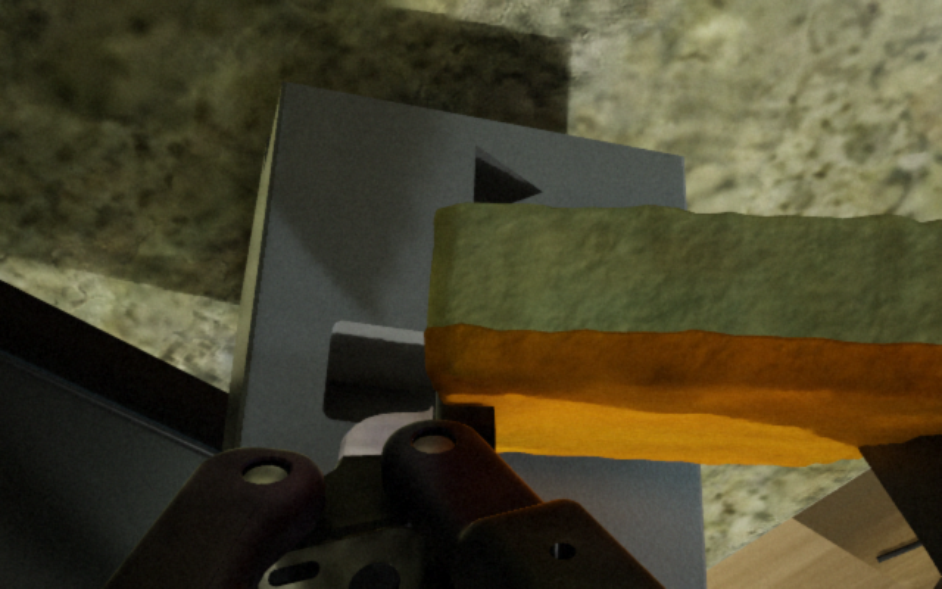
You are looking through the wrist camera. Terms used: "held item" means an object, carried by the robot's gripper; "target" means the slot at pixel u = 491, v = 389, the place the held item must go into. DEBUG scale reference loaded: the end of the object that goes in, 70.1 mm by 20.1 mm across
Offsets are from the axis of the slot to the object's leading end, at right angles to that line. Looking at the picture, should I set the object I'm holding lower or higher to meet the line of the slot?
higher
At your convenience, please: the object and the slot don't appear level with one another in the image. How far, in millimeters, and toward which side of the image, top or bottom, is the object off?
Toward the bottom, 9.7 mm
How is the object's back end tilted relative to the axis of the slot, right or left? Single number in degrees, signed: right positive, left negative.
-17
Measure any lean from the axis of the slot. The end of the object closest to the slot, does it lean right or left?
It leans right.
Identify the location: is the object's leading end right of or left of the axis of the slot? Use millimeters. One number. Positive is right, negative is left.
25.5
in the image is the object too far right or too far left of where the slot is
too far right
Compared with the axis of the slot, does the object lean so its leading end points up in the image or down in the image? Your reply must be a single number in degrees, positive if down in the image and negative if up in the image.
-12
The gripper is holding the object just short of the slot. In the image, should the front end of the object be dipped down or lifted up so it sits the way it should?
down
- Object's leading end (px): (637, 414)
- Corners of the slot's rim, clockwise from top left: (331, 319), (643, 362), (646, 458), (321, 420)
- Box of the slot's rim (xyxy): [321, 319, 646, 458]
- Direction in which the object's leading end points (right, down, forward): [0.04, 0.21, 0.98]
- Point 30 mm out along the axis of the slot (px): (534, 340)
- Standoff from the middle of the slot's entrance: 19.8 mm
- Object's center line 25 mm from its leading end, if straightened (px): (691, 374)
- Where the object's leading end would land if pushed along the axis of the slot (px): (601, 441)
